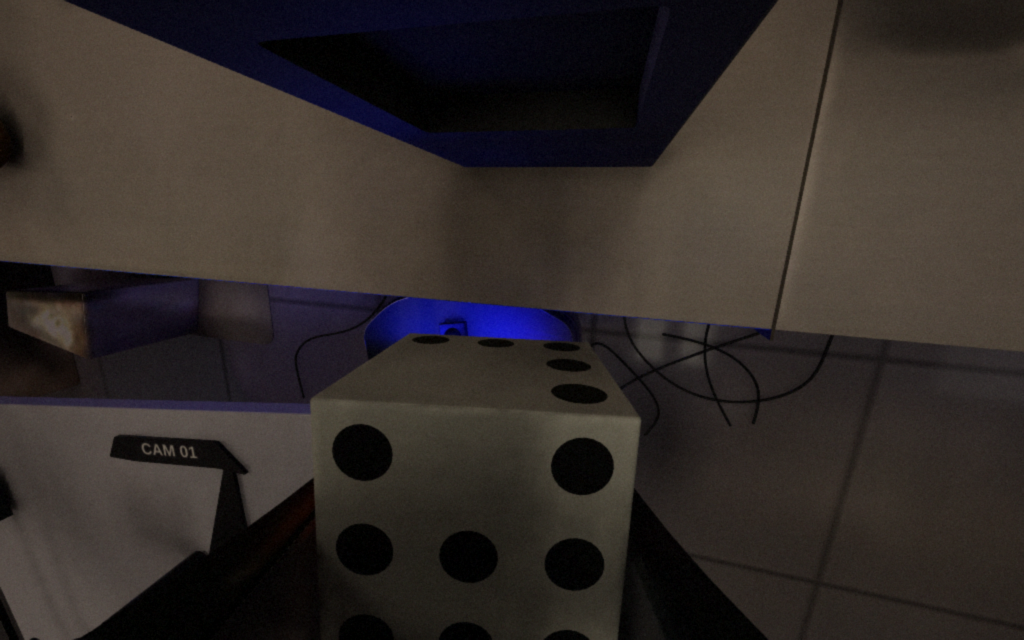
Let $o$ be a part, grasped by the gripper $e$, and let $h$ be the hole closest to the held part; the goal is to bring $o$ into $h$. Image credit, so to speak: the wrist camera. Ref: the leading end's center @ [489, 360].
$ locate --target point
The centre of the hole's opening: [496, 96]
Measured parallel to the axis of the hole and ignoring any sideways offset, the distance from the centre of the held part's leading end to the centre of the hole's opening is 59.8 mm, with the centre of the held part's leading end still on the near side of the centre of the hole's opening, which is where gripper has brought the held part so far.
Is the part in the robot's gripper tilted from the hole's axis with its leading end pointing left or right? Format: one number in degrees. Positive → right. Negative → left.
+1.1

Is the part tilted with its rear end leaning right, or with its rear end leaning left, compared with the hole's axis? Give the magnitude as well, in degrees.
Left, 1.1°

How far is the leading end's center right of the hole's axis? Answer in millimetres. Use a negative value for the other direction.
-1

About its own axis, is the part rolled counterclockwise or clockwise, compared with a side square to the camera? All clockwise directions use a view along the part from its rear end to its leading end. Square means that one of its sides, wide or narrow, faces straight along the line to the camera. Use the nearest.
Counterclockwise

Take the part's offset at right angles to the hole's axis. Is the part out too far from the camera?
No

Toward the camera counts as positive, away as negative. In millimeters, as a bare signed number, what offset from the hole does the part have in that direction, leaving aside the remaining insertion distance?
6

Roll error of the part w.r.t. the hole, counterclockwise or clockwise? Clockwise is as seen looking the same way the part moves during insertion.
Clockwise

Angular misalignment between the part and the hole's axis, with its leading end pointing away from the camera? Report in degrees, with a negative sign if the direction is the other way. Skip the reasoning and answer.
+4.5
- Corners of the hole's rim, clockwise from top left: [252, 42], [672, 4], [636, 127], [427, 132]
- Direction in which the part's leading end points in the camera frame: [0.04, -0.98, -0.17]
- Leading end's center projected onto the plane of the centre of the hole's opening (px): [493, 87]
